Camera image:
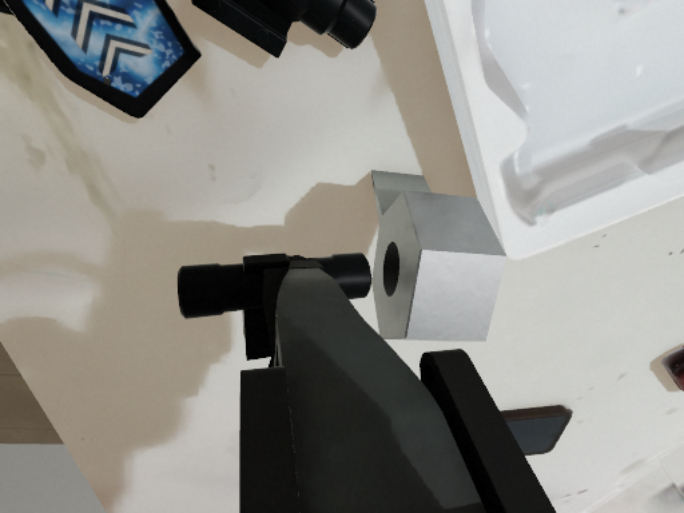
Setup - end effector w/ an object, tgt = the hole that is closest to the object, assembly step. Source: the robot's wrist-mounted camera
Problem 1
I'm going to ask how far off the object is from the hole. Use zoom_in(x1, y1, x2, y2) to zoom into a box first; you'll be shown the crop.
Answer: zoom_in(200, 160, 440, 400)
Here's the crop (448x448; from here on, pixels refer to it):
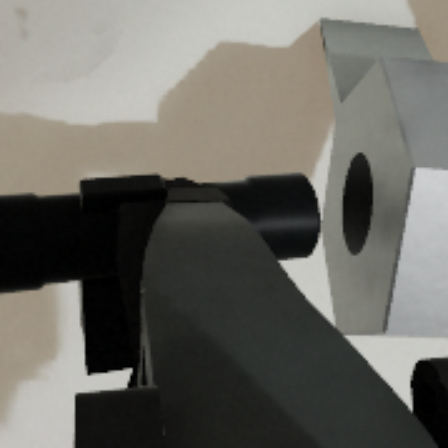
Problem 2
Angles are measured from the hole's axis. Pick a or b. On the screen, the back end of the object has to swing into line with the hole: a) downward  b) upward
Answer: b
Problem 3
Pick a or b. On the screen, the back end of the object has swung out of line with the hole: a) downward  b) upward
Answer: a
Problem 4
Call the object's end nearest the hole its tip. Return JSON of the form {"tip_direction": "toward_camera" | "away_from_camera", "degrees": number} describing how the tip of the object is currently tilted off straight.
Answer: {"tip_direction": "away_from_camera", "degrees": 8}
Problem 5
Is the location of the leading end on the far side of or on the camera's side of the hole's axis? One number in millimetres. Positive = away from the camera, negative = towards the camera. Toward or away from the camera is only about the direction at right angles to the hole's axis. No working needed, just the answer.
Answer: -0.8
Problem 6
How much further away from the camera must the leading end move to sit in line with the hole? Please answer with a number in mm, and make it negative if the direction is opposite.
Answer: +0.8
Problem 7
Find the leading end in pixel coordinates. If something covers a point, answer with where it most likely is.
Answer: (306, 214)
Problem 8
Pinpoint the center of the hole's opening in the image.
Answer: (356, 203)
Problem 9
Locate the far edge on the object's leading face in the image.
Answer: (291, 214)
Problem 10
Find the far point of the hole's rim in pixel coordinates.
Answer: (342, 203)
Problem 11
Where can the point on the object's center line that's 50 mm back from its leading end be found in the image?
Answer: (47, 239)
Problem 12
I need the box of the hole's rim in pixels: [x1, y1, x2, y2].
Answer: [342, 152, 372, 255]
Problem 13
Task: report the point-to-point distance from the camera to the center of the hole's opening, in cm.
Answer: 14.0 cm
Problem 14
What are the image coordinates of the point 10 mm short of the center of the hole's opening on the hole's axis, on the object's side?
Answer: (309, 200)
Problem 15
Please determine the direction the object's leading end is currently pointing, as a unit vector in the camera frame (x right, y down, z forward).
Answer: [0.95, -0.08, 0.30]
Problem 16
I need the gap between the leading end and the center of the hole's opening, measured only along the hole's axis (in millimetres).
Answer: 10.6 mm
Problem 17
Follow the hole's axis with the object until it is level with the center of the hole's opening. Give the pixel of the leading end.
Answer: (356, 217)
